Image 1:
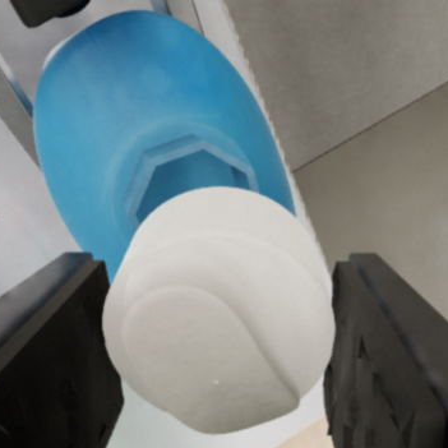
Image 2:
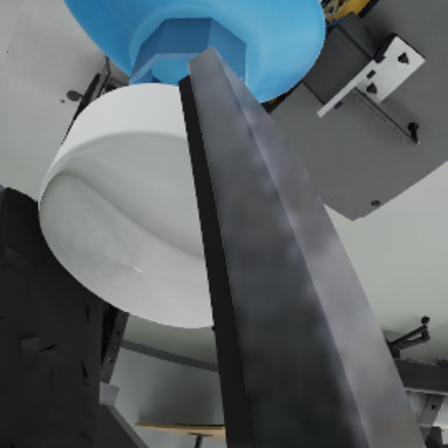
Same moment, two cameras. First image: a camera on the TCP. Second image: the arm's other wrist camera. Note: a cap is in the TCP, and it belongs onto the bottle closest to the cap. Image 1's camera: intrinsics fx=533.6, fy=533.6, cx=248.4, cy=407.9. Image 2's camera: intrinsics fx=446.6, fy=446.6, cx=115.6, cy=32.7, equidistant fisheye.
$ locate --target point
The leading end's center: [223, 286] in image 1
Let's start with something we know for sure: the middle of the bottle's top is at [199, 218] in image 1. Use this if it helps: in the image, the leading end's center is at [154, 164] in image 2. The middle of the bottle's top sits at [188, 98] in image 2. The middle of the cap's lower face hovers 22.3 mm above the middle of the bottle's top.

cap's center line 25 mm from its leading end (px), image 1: [215, 384]
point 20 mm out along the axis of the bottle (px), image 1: [223, 245]
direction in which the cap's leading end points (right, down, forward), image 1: [0.01, -0.67, 0.74]
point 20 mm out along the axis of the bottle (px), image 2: [173, 173]
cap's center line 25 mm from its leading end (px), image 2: [138, 274]
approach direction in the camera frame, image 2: [0.25, -0.59, 0.77]
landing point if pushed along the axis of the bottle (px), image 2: [174, 79]
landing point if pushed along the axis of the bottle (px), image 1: [197, 249]
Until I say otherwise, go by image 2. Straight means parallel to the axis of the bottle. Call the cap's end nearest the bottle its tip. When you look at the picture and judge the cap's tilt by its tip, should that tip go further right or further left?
The tip should go further right.
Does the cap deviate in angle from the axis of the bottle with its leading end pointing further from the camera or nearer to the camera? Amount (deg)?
further, 18 deg
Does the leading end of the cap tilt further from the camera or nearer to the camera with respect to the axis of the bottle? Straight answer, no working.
further
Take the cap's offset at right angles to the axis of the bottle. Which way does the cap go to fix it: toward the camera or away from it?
Away from the camera, 4.6 mm.
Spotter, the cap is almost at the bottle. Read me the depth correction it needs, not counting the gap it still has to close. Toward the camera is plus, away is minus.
-4.6 mm
